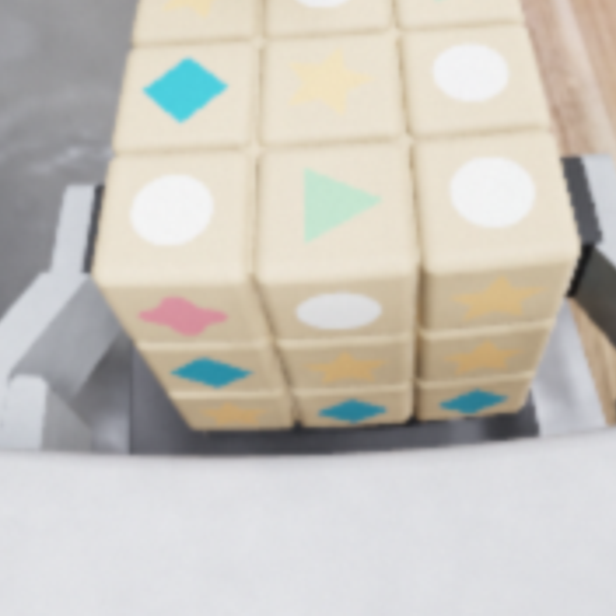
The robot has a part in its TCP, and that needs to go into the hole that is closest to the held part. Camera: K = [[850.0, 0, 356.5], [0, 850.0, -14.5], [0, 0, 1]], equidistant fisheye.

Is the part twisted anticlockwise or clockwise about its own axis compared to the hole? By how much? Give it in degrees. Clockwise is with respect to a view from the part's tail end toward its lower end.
clockwise, 2.9 degrees
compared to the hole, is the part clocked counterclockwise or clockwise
clockwise
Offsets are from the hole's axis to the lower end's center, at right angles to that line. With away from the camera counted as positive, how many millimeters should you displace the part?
10.9 mm
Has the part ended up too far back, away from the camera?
No
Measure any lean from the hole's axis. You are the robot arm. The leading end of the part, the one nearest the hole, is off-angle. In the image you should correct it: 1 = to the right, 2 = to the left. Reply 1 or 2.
2
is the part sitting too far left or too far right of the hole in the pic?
too far right
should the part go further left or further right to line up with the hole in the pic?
further left
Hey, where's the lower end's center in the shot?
(348, 283)
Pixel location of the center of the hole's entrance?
(333, 307)
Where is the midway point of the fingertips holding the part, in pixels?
(339, 188)
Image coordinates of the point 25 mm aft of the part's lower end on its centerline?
(340, 210)
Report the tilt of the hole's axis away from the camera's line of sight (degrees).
24.6 degrees
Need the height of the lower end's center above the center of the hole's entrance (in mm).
34.7 mm
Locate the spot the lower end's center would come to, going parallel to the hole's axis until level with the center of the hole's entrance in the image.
(345, 352)
